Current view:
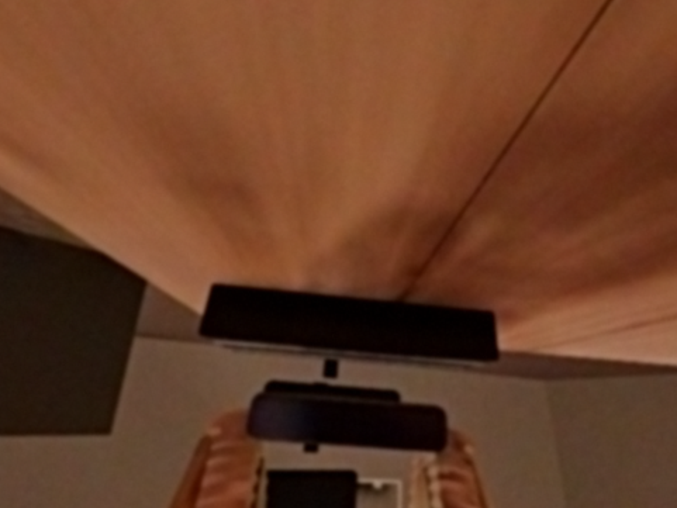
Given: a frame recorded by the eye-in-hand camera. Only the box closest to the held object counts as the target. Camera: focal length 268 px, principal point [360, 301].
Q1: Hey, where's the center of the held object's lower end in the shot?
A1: [348, 399]
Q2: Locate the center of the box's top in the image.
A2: [351, 356]
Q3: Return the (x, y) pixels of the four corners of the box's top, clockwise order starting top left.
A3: [196, 335], [500, 361], [457, 370], [232, 352]
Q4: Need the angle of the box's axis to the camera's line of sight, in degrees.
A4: 82
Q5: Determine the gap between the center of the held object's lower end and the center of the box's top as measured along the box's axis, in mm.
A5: 25
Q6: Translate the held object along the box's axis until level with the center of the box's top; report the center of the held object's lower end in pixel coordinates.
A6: [352, 347]
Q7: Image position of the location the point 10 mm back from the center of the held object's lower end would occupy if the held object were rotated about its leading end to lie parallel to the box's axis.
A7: [346, 421]
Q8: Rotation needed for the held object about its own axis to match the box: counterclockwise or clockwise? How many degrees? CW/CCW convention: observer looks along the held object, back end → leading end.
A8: 1° counterclockwise
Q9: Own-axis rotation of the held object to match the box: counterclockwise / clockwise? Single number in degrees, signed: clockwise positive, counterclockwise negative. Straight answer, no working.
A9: -1
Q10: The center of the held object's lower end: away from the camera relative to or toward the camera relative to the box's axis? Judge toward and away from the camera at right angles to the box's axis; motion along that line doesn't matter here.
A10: toward
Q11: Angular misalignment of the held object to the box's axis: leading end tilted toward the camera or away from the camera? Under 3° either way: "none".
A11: none
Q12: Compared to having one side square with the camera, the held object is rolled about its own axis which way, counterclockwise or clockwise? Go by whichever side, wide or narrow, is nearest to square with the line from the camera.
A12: clockwise
